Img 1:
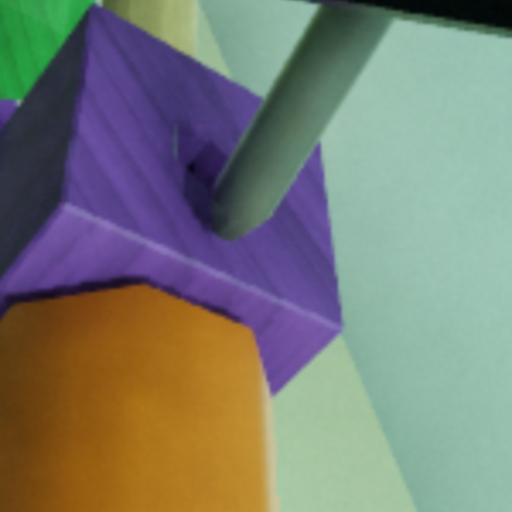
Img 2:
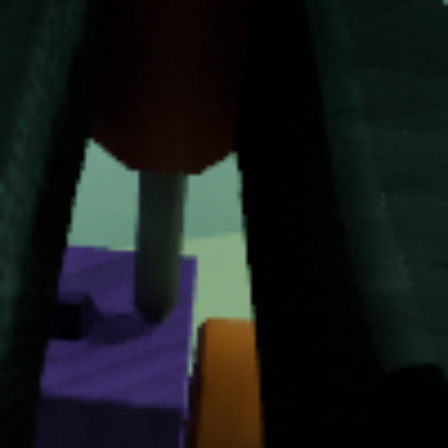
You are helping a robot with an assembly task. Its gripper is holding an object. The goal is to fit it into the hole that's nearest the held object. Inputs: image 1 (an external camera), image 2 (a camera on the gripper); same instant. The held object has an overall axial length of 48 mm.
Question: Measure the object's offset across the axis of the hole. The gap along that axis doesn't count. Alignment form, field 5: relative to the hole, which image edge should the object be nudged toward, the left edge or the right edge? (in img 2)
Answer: Left edge
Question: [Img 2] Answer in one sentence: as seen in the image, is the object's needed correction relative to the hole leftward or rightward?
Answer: Its needed correction is leftward.
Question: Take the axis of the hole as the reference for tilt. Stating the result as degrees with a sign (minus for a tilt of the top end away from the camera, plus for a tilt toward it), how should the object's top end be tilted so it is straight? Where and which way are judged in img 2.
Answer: -9°
